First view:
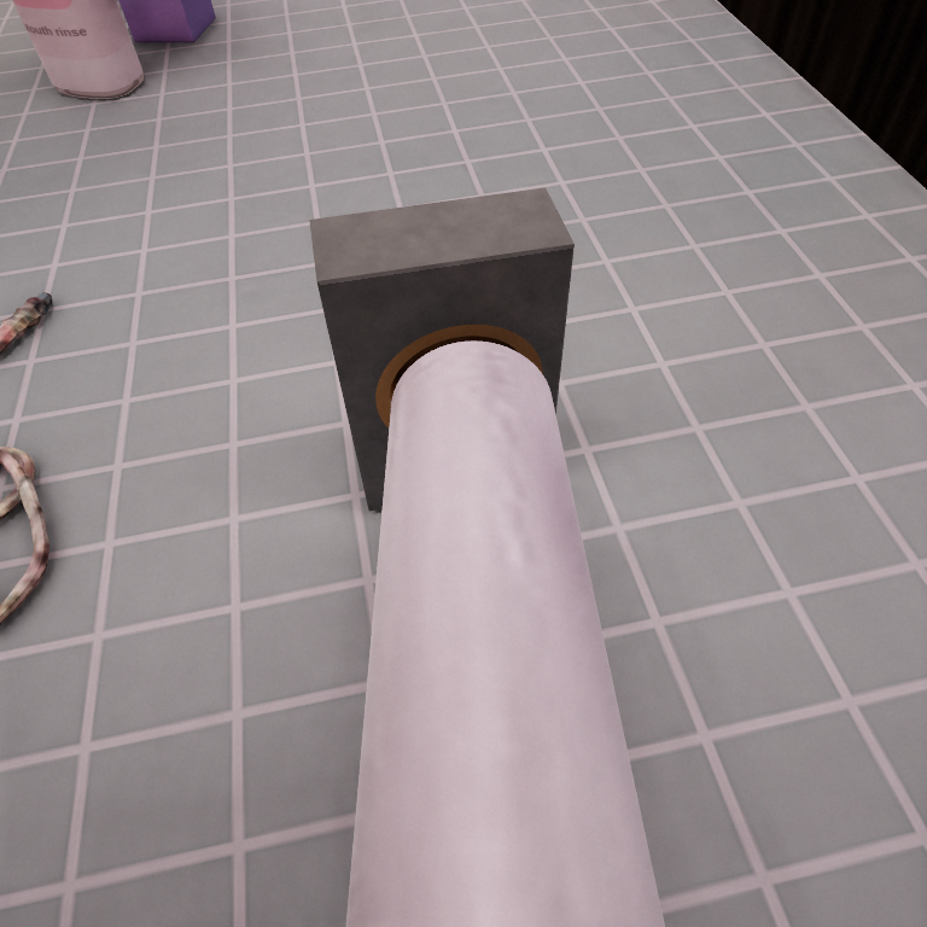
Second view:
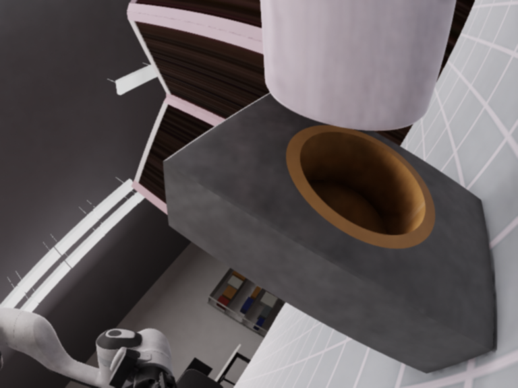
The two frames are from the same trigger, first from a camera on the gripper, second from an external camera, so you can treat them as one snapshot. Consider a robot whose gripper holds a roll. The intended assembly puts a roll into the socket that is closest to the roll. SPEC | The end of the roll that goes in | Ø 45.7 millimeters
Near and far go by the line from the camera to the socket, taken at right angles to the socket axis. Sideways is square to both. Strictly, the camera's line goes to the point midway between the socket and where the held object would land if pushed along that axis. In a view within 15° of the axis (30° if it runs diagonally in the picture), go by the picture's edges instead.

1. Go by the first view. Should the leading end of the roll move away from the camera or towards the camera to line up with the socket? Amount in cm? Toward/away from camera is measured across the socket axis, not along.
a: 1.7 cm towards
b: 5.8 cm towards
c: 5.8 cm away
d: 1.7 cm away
d
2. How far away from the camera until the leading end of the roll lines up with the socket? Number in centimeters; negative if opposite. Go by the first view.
1.7
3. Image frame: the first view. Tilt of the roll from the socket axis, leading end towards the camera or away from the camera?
Away
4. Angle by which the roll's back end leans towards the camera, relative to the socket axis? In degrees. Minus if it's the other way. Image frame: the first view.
13
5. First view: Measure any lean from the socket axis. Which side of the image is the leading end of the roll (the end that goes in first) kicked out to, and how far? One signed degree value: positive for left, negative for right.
-7°
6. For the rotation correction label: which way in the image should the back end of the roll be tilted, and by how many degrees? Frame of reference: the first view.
Right, 7°
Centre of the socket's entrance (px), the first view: (460,391)
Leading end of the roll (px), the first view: (471,408)
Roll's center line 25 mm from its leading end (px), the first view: (475,464)
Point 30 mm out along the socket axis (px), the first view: (480,461)
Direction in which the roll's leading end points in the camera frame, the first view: [-0.03, -0.64, 0.77]
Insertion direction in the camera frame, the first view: [-0.20, -0.76, 0.62]
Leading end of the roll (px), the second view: (347,85)
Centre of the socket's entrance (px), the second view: (367,175)
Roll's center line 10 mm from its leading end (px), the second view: (351,52)
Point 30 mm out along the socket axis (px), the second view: (412,96)
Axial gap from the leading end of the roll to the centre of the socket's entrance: 2.4 cm
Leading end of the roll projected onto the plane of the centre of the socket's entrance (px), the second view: (320,151)
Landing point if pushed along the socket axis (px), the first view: (455,352)
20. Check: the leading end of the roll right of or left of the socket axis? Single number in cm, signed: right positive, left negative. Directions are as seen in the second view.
-1.7
